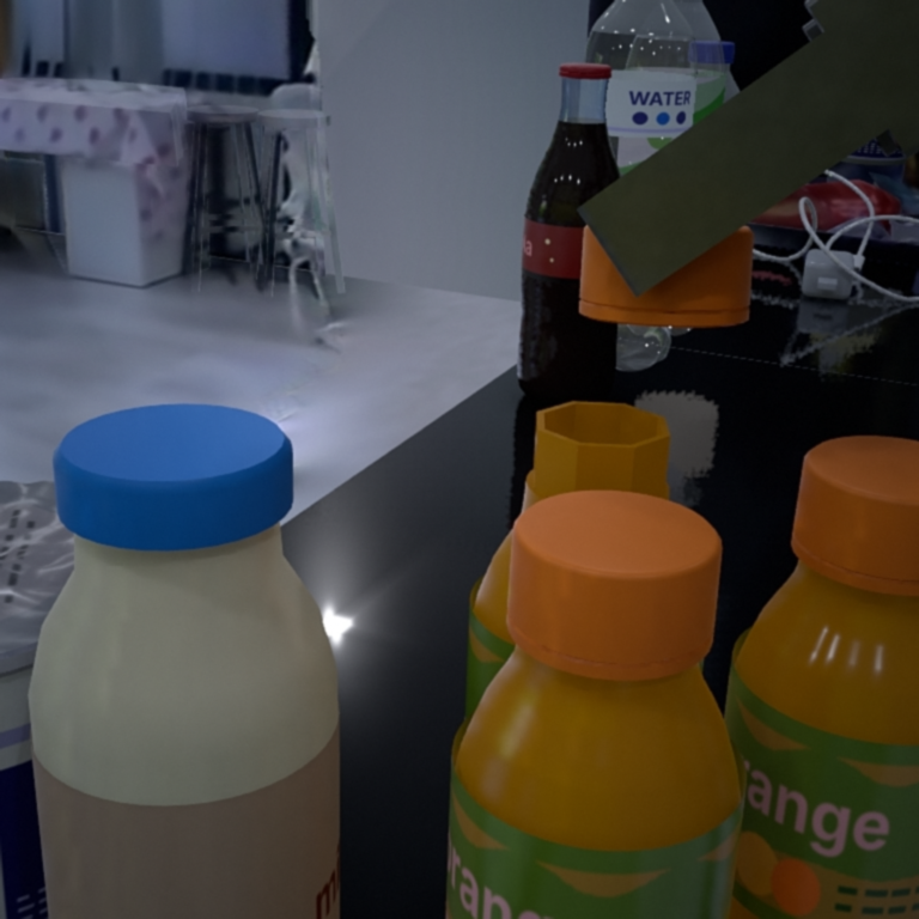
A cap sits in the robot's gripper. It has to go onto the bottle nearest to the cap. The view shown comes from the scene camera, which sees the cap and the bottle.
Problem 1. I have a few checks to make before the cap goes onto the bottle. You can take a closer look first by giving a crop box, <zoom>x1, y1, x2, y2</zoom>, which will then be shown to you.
<zoom>400, 180, 810, 590</zoom>
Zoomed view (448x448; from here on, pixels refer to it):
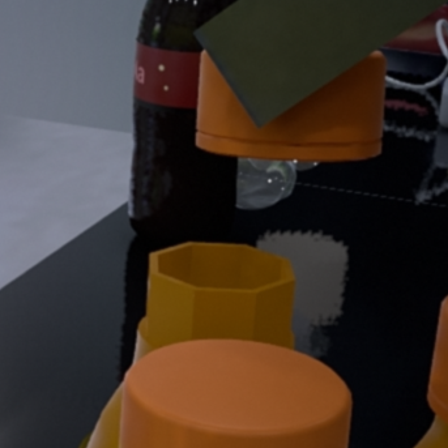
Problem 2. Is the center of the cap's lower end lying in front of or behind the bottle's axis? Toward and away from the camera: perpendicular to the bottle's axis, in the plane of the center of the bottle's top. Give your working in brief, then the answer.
Bottom at (287, 150), bottle at (221, 266)
Gap along the axis ≈ 19.3 mm
Pushed straight on, it lands at (278, 253)
Its miss has a component of 17.4 px away from the viewer
Scale that way ≈ 1.83 px/mm
Offset = 17.4 / 1.83 = 9.5 mm
So: behind
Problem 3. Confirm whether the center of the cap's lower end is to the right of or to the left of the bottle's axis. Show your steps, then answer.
Bottom at (287, 150), bottle at (221, 266)
Gap along the axis ≈ 19.3 mm
Pushed straight on, it lands at (278, 253)
Its miss has a component of 55.8 px to the right
Scale that way ≈ 5.62 px/mm
Offset = 55.8 / 5.62 = 9.9 mm
So: right
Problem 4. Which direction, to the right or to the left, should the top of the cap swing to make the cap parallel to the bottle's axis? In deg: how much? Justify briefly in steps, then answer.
Bottom at (287, 150)
10 mm back along its center line: (291, 93)
If it were straight, that would be at (292, 94)
The difference has a component of 1.6 px to the left
At about 5.77 px/mm, that's 1.6 / 5.77 = 0.3 mm
Its top leans asin(0.3 / 10) = 2° that way, so its bottom points to the right
So: right, 2°
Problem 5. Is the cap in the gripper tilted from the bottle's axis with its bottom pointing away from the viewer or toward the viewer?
toward
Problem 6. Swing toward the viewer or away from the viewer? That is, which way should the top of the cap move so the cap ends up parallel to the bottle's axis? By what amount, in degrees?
toward, 8°
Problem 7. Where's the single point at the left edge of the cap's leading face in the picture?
(195, 146)
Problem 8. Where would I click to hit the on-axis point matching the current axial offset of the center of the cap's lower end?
(229, 160)
